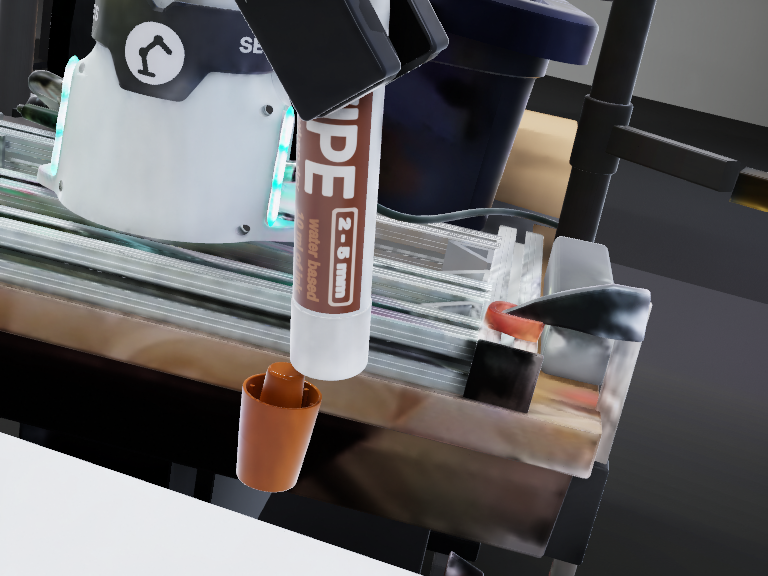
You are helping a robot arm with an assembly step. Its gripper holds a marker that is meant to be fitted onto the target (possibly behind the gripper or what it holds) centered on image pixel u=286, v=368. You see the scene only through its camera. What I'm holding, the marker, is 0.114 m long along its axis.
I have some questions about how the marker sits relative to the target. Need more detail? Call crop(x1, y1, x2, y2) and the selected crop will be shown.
crop(200, 230, 390, 420)
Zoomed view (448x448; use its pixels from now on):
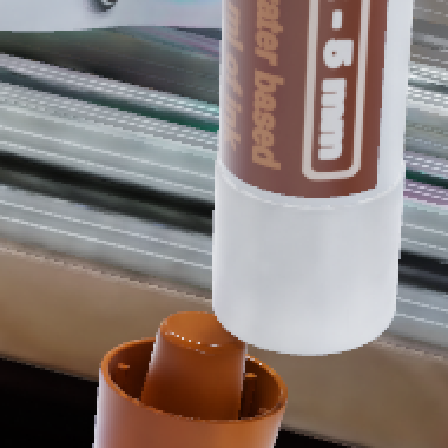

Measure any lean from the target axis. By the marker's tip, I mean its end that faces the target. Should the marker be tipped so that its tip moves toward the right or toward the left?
Its tip should move toward the left.

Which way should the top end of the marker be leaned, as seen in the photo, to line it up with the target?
Right

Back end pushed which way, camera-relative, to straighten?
Away from the camera.

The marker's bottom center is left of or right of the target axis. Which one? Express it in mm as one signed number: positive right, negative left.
9.1

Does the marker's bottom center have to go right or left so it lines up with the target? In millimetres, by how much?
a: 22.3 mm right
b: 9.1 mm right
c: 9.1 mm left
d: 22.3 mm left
c

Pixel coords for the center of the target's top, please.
(204, 327)

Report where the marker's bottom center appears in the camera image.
(303, 305)

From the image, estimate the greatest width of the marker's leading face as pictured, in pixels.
183

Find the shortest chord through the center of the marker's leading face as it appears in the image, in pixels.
98

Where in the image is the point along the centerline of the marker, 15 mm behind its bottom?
(310, 171)

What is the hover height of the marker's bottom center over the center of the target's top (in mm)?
4.4

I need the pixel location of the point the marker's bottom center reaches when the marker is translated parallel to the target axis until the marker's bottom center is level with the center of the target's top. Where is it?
(295, 346)

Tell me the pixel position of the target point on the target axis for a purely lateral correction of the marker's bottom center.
(212, 286)
